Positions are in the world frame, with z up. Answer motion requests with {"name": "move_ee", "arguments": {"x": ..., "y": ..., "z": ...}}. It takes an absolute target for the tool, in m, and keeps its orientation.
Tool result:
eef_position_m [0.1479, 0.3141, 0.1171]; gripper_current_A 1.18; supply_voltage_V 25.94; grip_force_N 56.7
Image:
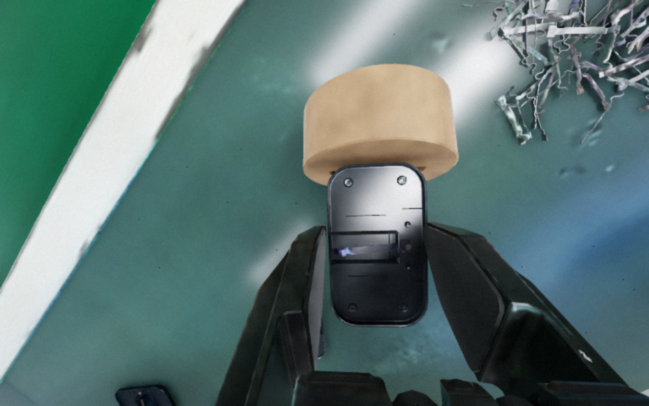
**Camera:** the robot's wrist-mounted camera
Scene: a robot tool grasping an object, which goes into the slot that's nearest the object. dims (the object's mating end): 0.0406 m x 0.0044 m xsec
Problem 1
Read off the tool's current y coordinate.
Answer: 0.3141
